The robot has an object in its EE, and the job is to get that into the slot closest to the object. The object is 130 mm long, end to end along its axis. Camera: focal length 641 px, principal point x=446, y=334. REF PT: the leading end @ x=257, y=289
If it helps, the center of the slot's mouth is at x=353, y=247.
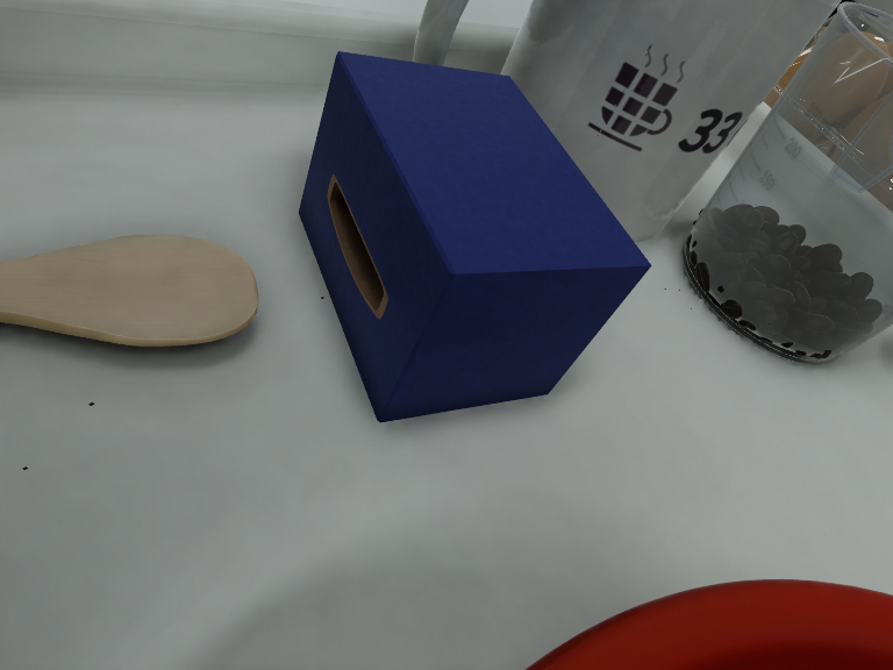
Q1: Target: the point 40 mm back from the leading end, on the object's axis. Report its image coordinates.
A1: x=44, y=291

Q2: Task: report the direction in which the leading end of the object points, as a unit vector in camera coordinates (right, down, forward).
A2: [0.90, -0.04, 0.43]

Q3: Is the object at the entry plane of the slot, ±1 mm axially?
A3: no

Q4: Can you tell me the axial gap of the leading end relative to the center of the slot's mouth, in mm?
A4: 19.7 mm

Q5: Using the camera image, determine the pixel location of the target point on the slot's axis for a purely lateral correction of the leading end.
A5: x=264, y=249

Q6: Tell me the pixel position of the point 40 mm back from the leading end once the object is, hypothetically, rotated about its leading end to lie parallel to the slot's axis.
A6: x=43, y=299

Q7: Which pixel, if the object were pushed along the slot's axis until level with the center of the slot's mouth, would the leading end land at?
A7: x=341, y=285

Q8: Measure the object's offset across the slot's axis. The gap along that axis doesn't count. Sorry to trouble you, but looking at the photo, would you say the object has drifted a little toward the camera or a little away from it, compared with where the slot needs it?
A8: away

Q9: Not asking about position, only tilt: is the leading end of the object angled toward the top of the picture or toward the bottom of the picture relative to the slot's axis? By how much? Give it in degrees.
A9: down, 2.1°

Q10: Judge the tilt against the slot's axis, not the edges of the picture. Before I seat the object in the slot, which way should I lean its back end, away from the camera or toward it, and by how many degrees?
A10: Toward the camera, by 4.8 degrees.

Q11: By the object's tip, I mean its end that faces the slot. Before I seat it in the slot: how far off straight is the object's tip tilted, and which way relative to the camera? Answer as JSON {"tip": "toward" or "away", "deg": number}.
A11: {"tip": "toward", "deg": 4.8}
